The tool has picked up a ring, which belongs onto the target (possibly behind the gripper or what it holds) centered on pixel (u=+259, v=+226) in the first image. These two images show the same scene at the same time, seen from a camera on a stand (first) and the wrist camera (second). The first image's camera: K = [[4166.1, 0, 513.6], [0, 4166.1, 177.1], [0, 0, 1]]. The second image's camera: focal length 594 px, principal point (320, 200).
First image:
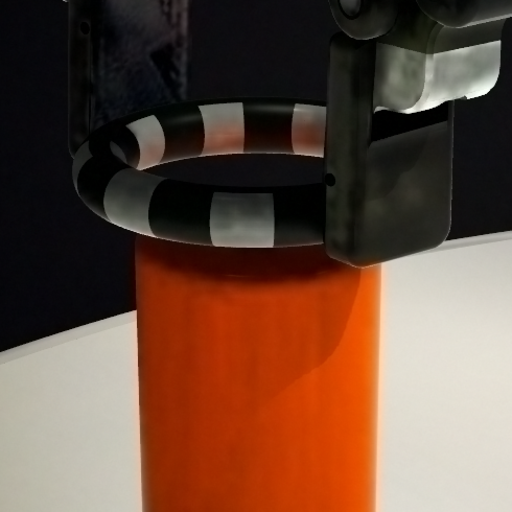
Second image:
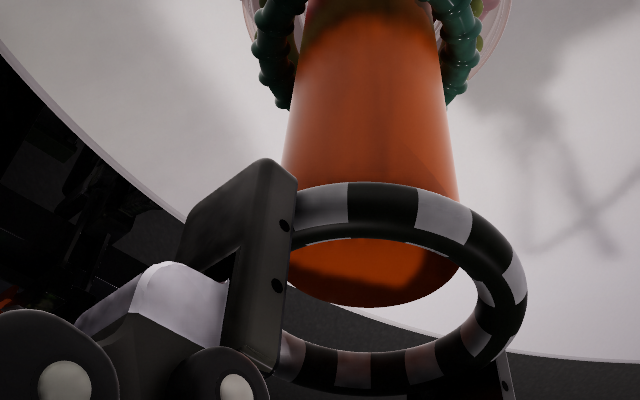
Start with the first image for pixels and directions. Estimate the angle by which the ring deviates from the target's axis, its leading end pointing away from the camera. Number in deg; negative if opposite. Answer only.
-4
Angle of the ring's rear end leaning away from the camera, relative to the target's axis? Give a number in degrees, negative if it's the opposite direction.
4
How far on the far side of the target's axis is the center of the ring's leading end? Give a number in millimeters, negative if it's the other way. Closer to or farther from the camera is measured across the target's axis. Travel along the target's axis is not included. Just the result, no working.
-0.7
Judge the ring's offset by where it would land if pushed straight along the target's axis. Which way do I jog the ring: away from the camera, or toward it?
away
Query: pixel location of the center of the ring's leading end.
(258, 197)
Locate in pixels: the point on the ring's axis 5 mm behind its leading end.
(258, 168)
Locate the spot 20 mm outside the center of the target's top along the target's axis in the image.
(258, 111)
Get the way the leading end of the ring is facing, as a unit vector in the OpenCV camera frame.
[-0.02, 0.96, 0.29]
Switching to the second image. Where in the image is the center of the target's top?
(365, 261)
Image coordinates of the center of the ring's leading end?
(364, 284)
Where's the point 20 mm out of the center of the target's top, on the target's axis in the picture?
(364, 351)
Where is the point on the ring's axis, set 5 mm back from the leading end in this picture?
(364, 305)
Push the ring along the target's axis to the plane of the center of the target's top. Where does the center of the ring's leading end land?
(364, 263)
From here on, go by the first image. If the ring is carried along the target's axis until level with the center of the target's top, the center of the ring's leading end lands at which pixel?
(258, 227)
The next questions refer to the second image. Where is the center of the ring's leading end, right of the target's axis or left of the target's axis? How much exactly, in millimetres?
0.2 mm left
